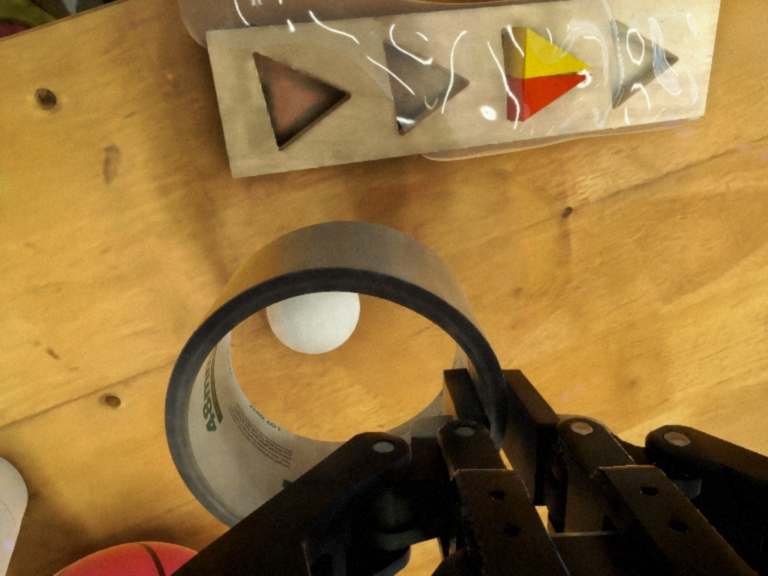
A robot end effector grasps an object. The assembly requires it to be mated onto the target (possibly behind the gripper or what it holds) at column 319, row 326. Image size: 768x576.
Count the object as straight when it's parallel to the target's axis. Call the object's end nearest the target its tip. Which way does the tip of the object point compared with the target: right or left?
Right
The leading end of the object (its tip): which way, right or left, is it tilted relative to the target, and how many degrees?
Right, 11°
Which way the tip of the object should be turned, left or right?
It should be turned to the left.
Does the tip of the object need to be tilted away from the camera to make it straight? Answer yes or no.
no
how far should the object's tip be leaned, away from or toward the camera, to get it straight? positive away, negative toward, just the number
-5°
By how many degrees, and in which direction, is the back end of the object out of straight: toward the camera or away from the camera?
5°, toward the camera
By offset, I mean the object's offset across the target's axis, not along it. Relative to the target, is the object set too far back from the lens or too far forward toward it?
Too far forward toward the lens, 6.5 mm.
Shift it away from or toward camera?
Away
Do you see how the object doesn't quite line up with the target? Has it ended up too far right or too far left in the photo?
It's ended up too far right.
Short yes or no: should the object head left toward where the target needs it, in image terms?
Yes
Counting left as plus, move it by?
5.7 mm
